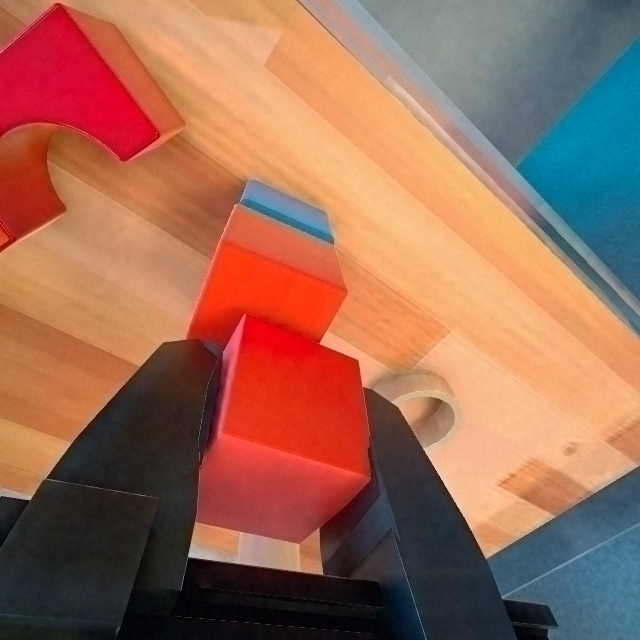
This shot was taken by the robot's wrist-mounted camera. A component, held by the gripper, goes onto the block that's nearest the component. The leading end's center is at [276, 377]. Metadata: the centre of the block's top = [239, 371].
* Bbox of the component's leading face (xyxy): [198, 311, 359, 427]
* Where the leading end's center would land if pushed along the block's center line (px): [276, 372]
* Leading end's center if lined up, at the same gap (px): [239, 376]
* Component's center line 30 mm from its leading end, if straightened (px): [274, 486]
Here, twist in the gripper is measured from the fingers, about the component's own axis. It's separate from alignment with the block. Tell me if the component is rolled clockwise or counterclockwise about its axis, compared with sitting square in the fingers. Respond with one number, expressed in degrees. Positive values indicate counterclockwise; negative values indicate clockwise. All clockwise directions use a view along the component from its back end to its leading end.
-6
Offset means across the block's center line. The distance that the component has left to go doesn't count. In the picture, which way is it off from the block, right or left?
right
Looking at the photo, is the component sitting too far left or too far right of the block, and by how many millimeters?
Too far right, 9.0 mm
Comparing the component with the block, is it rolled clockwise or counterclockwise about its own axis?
Clockwise
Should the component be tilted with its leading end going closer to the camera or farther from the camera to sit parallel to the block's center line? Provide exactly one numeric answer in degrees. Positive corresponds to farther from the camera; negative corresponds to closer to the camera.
6
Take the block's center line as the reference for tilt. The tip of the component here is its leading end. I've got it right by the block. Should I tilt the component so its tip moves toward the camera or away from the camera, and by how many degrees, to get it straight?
Tip away from the camera, 6°
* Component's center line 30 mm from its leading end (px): [267, 496]
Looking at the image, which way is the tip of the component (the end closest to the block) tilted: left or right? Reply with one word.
right
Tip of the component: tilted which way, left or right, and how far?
2° to the right
